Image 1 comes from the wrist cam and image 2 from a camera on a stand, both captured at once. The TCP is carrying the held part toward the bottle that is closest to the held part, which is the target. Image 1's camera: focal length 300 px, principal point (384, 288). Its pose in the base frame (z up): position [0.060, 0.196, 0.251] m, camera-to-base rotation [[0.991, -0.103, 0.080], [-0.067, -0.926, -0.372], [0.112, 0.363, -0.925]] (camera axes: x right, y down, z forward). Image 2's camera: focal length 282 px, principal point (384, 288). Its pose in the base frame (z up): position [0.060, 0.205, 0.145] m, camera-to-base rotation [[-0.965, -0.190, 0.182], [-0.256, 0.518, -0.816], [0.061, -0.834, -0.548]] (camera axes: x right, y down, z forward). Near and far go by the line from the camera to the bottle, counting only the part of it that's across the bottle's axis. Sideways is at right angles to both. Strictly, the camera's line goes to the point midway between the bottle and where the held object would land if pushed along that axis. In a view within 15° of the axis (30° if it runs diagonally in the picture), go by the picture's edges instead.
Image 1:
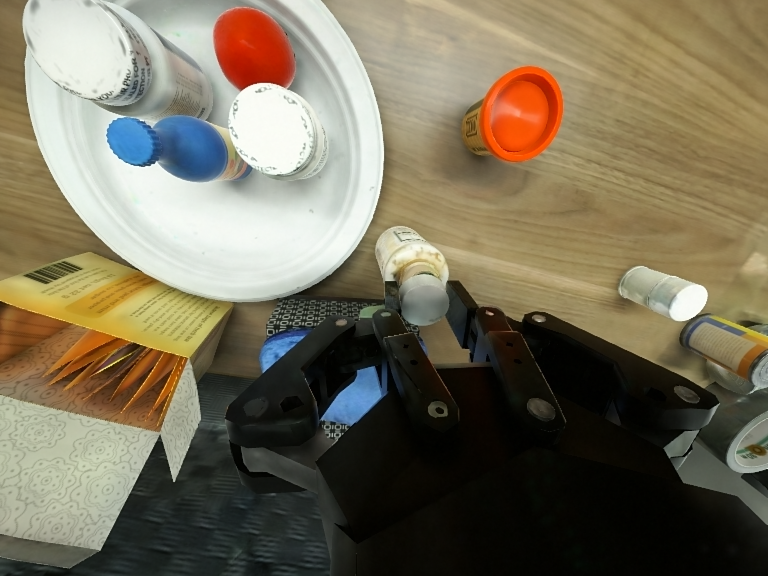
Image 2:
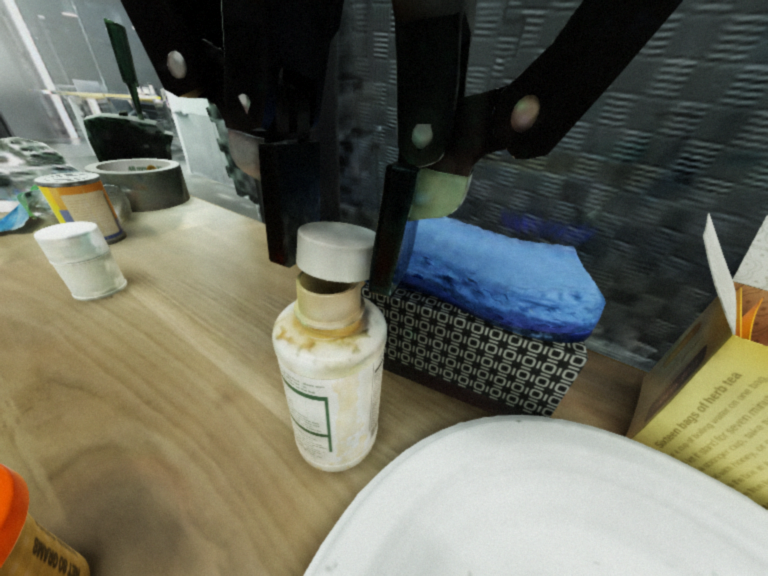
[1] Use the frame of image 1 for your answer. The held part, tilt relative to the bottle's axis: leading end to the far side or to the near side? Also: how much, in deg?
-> near side, 6°
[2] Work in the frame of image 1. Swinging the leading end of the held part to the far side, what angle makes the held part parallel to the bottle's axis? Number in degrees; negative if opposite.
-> 6
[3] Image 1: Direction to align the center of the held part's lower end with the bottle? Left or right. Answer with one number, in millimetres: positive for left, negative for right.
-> -4
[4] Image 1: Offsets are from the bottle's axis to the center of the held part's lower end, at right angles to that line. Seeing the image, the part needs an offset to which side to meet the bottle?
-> The right
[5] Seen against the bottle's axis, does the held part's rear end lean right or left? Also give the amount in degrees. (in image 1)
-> left, 7°
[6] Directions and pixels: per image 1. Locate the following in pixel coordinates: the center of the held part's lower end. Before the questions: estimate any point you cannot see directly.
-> (421, 295)
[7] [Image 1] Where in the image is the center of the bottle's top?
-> (424, 288)
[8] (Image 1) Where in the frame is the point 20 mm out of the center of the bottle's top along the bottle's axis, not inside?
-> (433, 302)
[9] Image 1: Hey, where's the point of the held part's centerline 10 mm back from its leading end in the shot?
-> (424, 305)
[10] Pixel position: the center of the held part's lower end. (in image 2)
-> (339, 264)
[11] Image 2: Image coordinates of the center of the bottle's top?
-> (328, 278)
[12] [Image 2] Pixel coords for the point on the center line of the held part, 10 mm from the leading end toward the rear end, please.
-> (341, 236)
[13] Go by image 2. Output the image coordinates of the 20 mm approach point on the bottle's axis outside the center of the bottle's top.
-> (325, 221)
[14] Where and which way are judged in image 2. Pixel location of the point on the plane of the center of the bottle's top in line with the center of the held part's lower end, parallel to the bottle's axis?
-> (339, 275)
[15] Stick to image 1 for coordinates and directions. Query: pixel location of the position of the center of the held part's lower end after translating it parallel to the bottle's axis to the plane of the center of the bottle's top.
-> (419, 292)
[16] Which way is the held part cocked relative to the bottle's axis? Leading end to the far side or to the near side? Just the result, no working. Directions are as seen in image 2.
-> near side
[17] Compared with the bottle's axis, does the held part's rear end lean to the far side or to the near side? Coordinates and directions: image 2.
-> far side
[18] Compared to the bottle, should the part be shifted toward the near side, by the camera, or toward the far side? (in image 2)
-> Toward the near side, 1 mm.
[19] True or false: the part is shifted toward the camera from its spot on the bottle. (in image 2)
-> False
